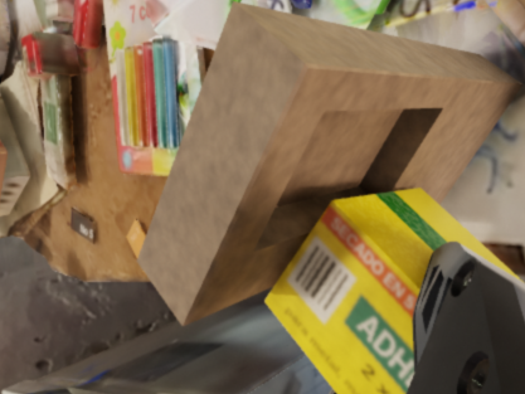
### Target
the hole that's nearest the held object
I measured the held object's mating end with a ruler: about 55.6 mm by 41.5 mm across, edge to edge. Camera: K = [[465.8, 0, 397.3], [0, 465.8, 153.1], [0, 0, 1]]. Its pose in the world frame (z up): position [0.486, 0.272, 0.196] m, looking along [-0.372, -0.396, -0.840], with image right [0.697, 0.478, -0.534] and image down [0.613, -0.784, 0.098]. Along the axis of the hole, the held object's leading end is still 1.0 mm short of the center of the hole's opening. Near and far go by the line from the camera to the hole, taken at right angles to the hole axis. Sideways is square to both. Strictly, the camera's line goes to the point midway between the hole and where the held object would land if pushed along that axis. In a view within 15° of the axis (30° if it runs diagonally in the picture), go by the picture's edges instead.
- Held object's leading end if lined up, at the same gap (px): (361, 173)
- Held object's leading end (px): (349, 236)
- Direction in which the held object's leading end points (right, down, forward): [-0.70, -0.60, 0.38]
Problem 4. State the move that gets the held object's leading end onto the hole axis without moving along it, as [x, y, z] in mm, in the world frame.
[0.0, 30.7, 15.7]
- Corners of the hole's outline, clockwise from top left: (324, 111), (443, 107), (380, 207), (252, 252)
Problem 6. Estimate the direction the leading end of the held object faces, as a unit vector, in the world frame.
[-1.00, -0.01, -0.01]
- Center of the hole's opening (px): (359, 171)
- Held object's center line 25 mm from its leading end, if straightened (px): (400, 289)
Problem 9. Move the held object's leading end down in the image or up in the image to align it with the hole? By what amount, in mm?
Up, 16.5 mm
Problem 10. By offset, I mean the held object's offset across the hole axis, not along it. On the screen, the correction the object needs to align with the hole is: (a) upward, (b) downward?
(a) upward
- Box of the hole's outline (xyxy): [252, 107, 443, 252]
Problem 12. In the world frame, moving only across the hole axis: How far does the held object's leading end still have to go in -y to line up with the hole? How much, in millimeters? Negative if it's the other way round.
-30.7
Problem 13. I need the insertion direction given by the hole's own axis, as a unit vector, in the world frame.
[-1.00, 0.00, 0.00]
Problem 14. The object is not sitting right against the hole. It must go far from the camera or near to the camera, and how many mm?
Near to the camera, by 30.2 mm.
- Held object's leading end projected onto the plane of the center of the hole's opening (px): (347, 234)
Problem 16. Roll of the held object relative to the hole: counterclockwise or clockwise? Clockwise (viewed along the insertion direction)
Clockwise
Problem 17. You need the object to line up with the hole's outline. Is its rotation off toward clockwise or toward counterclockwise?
It's off toward clockwise.
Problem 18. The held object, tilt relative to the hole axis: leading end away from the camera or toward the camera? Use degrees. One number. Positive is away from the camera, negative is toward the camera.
1
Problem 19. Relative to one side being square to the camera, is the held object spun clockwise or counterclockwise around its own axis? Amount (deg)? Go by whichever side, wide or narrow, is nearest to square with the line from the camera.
Counterclockwise, 30°
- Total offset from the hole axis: 34.4 mm
